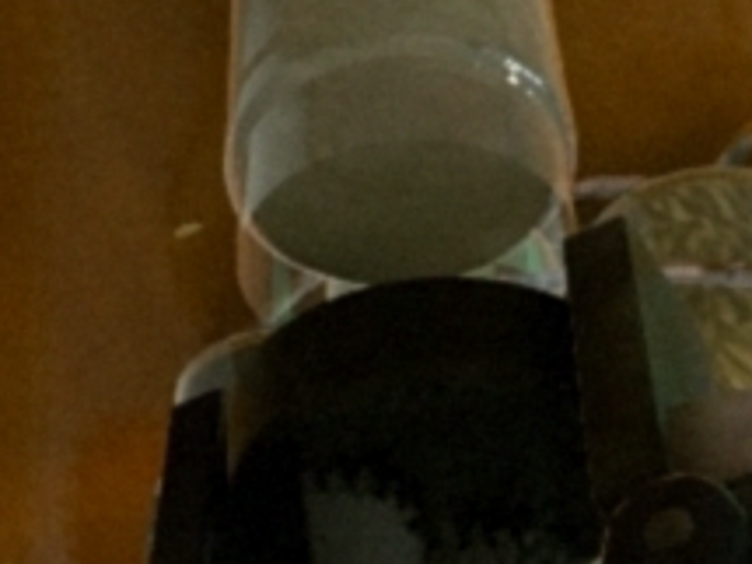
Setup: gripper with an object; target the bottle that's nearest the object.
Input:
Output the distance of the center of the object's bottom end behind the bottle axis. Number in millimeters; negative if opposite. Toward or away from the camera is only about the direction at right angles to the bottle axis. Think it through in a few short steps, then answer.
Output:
Leading end at (431, 409), bottle at (401, 185)
Gap along the axis ≈ 32.3 mm
Pushed straight on, it lands at (415, 200)
Its miss has a component of 15.5 px away from the viewer
Scale that way ≈ 5.68 px/mm
Offset = 15.5 / 5.68 = 2.7 mm
Answer: 2.7

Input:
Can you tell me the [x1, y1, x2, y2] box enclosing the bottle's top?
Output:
[249, 70, 554, 286]

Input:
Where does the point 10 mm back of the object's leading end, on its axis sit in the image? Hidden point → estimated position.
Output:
(438, 484)

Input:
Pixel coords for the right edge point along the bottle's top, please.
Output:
(556, 173)

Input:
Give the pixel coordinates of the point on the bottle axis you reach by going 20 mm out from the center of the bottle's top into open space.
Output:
(410, 309)

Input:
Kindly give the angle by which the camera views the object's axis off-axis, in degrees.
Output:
54°

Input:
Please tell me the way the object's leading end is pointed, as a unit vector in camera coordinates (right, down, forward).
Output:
[-0.01, -0.75, 0.66]

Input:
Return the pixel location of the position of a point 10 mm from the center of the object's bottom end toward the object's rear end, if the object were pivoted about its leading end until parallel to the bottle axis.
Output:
(437, 484)
